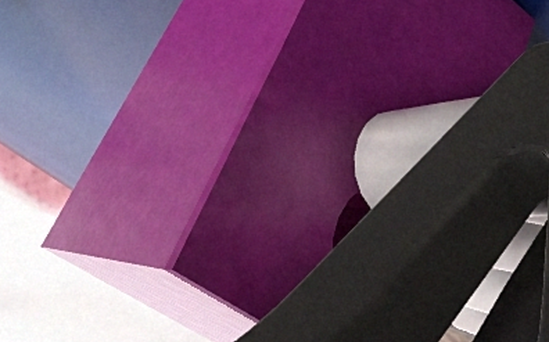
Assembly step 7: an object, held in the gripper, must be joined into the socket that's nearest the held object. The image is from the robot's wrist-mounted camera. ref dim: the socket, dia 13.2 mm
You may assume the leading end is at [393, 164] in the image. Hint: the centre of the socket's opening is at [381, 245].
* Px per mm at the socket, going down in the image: 9.8
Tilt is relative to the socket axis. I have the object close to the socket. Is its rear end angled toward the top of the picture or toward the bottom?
Top
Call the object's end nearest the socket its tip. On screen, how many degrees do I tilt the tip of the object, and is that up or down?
4°, up
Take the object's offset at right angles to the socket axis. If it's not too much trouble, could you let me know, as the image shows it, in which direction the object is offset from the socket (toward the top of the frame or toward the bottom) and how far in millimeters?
Toward the top of the frame, 8.5 mm
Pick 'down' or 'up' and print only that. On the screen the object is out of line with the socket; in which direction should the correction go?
down
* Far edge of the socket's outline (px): [426, 246]
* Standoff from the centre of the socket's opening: 2.2 mm
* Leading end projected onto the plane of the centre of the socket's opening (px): [380, 164]
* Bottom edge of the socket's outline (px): [378, 312]
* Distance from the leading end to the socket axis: 8.5 mm
